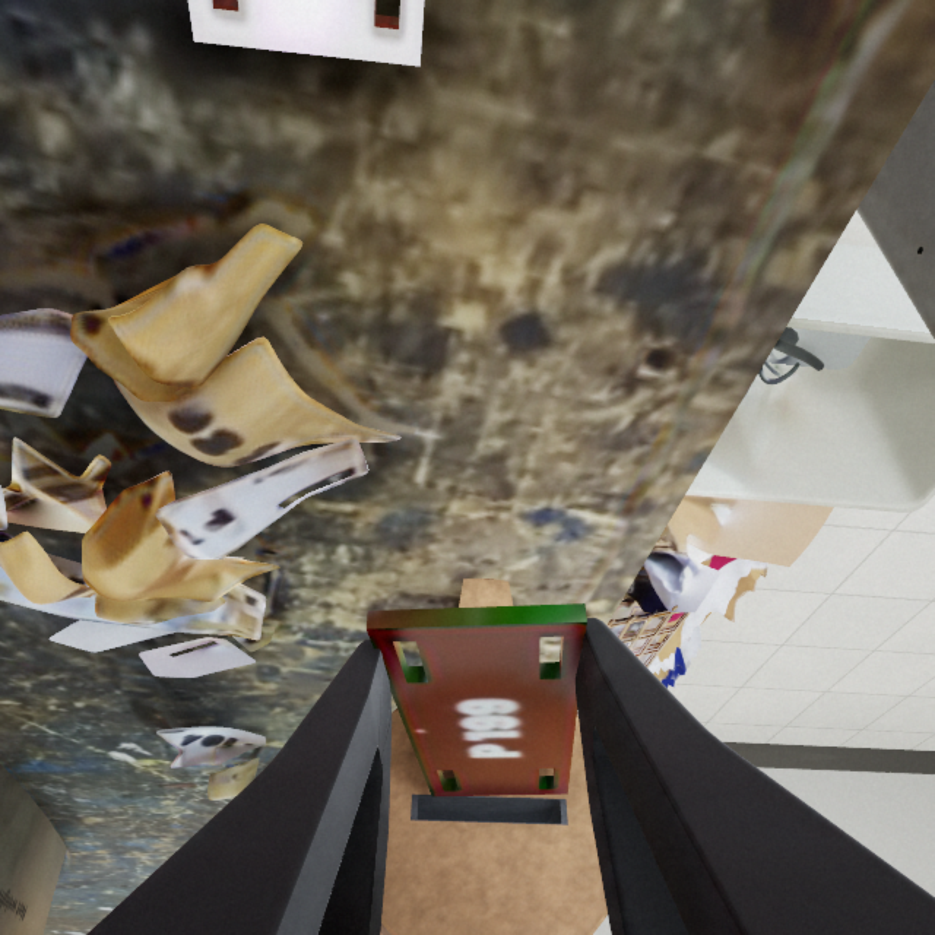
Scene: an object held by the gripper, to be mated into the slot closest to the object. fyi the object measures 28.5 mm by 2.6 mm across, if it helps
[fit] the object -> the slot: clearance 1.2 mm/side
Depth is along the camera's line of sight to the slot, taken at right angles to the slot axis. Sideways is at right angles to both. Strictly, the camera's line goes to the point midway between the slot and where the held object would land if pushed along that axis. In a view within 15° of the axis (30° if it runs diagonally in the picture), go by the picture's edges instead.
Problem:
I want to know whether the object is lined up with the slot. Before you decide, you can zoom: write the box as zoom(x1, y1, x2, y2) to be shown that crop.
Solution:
zoom(410, 565, 780, 935)
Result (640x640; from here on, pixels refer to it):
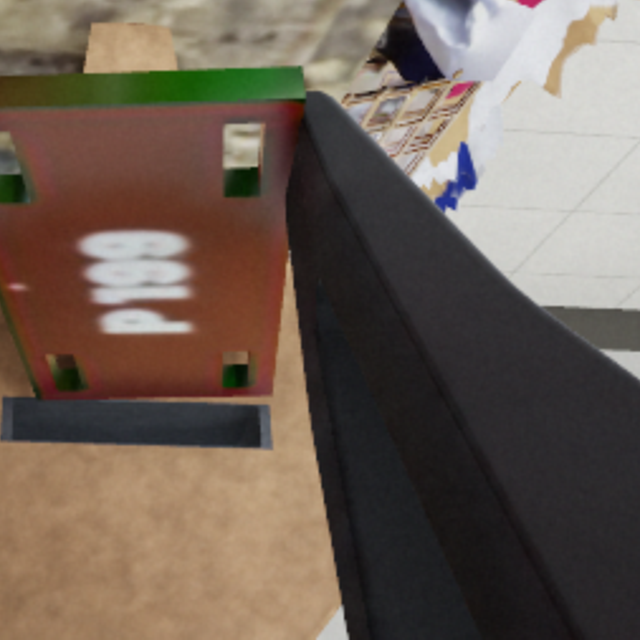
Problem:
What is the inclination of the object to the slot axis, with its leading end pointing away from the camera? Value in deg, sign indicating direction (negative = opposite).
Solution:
5.9
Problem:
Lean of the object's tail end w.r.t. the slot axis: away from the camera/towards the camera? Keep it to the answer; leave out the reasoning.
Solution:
towards
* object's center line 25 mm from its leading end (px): [144, 321]
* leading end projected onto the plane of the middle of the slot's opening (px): [148, 401]
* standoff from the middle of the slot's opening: 5.4 mm
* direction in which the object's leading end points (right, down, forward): [0.07, 0.61, 0.79]
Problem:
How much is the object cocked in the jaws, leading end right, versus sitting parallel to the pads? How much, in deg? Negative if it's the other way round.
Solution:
2.4
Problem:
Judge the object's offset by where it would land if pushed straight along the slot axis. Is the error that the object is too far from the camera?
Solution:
Yes
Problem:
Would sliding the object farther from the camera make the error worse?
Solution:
Yes
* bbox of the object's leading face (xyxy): [37, 373, 272, 400]
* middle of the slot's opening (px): [137, 422]
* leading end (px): [153, 387]
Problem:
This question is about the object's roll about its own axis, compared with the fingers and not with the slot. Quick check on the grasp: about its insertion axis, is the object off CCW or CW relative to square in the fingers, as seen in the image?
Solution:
CW
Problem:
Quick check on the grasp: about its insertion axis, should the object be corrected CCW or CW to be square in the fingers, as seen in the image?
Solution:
CCW
